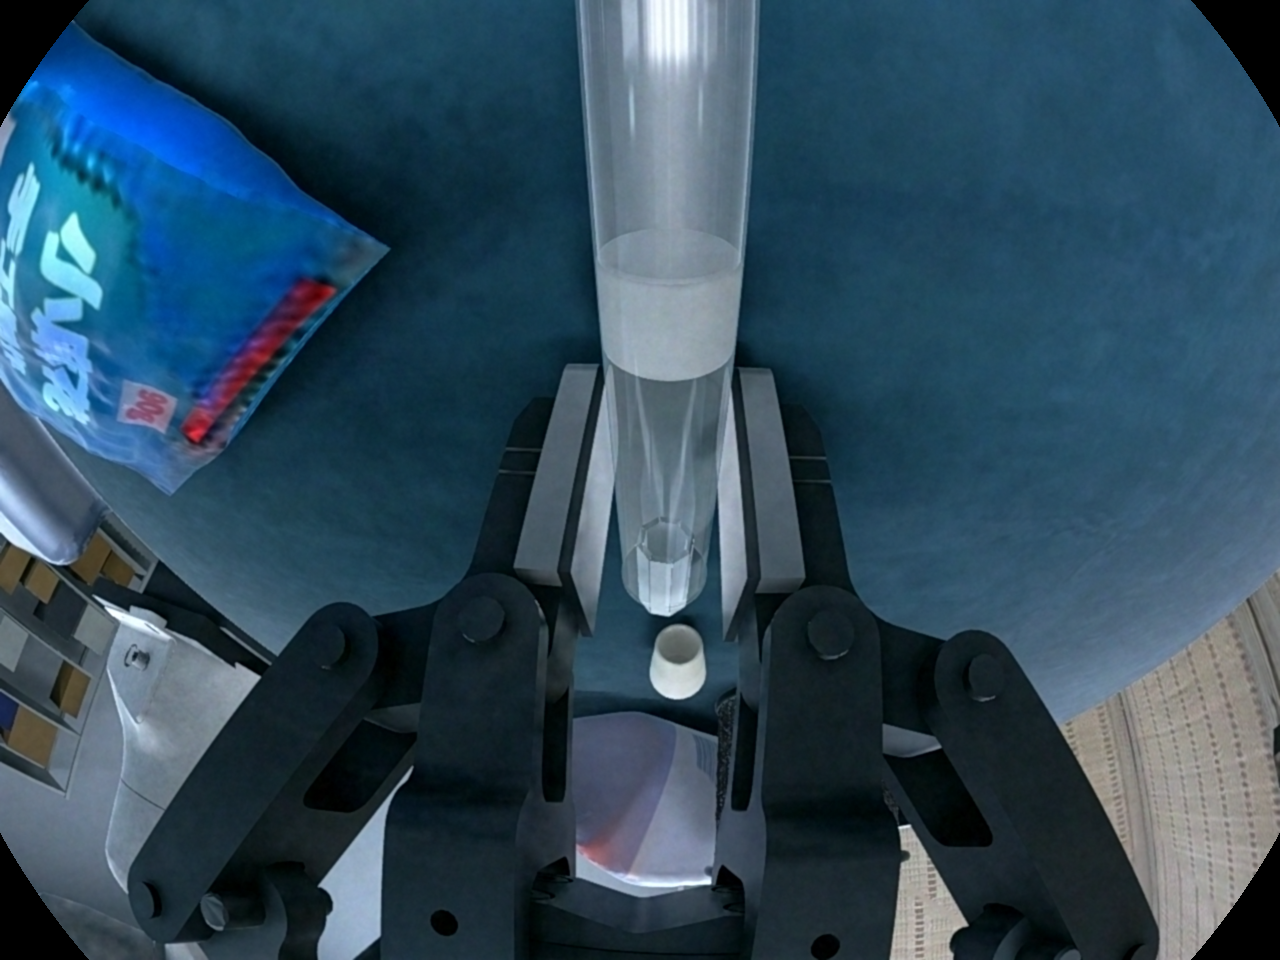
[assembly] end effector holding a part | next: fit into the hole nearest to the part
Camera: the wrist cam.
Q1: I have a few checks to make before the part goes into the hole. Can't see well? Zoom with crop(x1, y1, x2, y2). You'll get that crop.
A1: crop(540, 450, 820, 730)
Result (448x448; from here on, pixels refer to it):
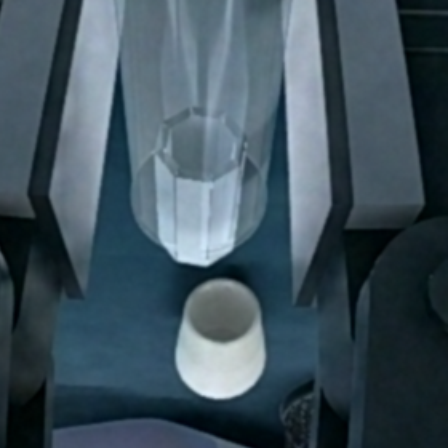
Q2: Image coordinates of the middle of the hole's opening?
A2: (222, 311)
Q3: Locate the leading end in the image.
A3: (198, 231)
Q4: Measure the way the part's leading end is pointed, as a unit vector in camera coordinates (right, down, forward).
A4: [0.03, 0.66, 0.75]
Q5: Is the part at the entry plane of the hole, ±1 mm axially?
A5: No
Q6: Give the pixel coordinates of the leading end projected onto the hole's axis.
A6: (225, 225)
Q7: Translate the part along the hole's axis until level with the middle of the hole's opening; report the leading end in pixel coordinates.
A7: (200, 315)
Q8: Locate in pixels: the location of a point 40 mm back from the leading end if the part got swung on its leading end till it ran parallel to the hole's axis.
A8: (193, 63)
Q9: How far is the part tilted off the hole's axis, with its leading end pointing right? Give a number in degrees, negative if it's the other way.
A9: -1
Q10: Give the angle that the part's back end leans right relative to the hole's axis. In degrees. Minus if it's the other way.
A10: 1
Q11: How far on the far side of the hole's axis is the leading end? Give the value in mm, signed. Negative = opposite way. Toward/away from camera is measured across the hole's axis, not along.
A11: -0.9
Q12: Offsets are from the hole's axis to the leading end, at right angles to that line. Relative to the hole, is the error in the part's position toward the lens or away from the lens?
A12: Toward the lens
